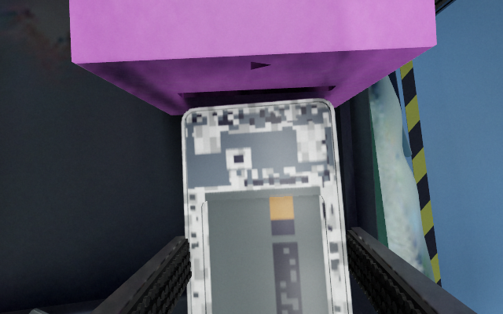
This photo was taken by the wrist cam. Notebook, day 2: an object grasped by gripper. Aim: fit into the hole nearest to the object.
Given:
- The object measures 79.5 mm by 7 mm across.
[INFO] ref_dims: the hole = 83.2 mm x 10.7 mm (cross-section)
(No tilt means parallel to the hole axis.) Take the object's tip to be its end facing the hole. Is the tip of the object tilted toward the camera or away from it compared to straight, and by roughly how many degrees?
Away from the camera, 5°
